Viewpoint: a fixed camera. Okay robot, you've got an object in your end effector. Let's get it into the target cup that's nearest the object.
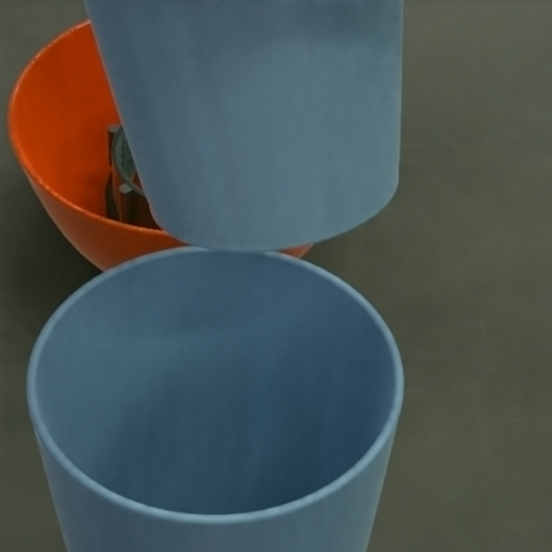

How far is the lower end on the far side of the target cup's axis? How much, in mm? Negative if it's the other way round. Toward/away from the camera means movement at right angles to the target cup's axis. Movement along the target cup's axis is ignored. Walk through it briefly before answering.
Lower end at [274, 192], target cup at [215, 373]
Gap along the axis ≈ 38.5 mm
Pushed straight in, it lands at [272, 313]
Its miss has a component of 59.9 px away from the camera
Scale that way ≈ 3.14 px/mm
Offset = 59.9 / 3.14 = 19.1 mm
Answer: +19.1

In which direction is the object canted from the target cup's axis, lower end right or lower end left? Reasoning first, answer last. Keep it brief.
Lower end at [274, 192]
30 mm back along its center line: [256, 68]
If it were straight, that would be at [276, 86]
The difference has a component of 19.3 px left
At about 4.72 px/mm, that's 19.3 / 4.72 = 4.1 mm
Its back end leans asin(4.1 / 30) = 8° that way, so its lower end points right
Answer: Right

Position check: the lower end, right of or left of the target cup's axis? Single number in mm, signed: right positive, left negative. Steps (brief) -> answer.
Lower end at [274, 192], target cup at [215, 373]
Gap along the axis ≈ 38.5 mm
Pushed straight in, it lands at [272, 313]
Its miss has a component of 56.1 px right
Scale that way ≈ 4.32 px/mm
Offset = 56.1 / 4.32 = 13.0 mm
Answer: +13.0

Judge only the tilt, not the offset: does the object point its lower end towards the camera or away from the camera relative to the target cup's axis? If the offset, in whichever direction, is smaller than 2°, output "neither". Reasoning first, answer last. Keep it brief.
If it were straight, the object would be seen about 48° from end-on
It's seen about 63° from end-on
Its back end leans 63 - 48 = 15° away from the camera, so its lower end points towards the camera
Answer: Towards
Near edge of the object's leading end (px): [271, 253]
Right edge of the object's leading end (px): [398, 177]
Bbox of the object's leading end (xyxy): [150, 136, 398, 254]
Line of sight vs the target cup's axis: 43°
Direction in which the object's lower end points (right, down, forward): [0.11, 0.85, 0.52]
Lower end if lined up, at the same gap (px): [214, 251]
